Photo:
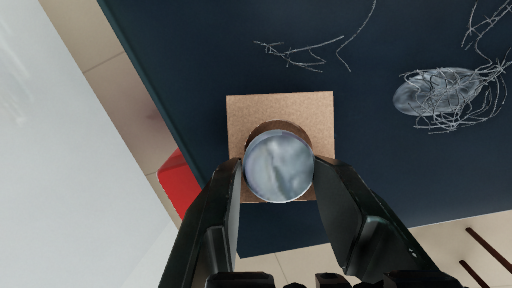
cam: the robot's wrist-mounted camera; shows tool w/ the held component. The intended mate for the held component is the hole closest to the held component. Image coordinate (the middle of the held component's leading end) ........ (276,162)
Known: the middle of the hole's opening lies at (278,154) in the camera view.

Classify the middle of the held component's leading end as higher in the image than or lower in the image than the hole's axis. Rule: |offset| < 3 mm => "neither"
lower
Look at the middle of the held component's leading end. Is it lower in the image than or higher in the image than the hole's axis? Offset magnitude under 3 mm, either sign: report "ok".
lower
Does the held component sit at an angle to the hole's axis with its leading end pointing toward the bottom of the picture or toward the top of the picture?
up
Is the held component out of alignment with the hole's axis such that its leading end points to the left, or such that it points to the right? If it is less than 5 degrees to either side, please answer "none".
none
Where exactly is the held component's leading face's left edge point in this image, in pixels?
(243,162)
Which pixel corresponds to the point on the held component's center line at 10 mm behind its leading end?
(278,167)
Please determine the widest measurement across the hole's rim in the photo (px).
70 px
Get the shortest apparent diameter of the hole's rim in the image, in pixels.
69 px
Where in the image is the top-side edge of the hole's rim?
(278,118)
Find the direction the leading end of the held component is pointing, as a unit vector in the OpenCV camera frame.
[0.00, -0.17, 0.99]
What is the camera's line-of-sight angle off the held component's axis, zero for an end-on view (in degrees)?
16 degrees
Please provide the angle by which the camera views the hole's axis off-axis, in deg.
9 degrees
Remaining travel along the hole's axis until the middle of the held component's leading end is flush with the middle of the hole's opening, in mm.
Unclear when looking along the axis: probably 1 to 14 mm. A side view would help.
